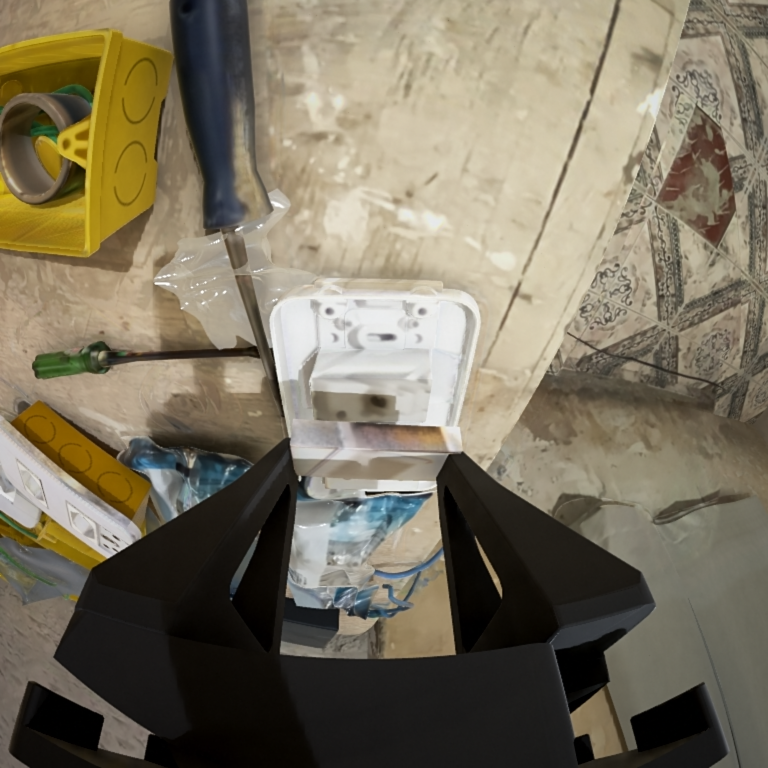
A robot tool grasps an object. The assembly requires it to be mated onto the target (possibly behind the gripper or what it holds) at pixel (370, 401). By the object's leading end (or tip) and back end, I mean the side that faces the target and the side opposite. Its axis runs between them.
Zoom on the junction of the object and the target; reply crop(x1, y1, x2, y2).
crop(200, 230, 490, 520)
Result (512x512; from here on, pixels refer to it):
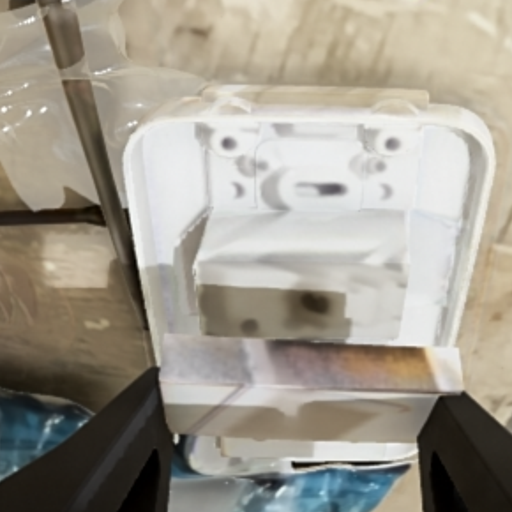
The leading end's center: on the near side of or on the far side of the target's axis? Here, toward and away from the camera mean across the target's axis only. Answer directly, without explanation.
Near side
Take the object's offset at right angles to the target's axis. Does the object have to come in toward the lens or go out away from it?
out
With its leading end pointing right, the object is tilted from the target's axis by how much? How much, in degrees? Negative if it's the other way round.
-1
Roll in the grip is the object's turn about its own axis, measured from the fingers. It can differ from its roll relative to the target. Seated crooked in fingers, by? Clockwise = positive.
+6°
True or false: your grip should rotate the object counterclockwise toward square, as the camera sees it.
True
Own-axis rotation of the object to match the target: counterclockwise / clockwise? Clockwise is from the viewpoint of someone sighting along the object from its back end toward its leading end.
Counterclockwise
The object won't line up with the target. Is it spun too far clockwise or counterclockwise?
It's spun 6° too far clockwise.
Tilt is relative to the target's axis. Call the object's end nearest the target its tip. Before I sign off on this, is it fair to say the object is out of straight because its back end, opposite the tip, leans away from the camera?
Yes
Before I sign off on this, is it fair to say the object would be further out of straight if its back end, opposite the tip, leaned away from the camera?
Yes
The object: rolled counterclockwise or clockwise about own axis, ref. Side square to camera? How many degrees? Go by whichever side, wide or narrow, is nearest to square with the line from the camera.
7° clockwise
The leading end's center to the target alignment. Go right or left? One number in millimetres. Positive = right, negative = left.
-0.6
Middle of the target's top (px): (300, 302)
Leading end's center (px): (302, 381)
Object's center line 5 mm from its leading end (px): (302, 408)
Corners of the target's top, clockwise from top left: (190, 258), (412, 263), (399, 341), (199, 337)
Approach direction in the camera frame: [-0.02, -0.63, 0.78]
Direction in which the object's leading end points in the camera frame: [-0.02, -0.81, 0.58]
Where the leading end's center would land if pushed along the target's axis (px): (303, 259)
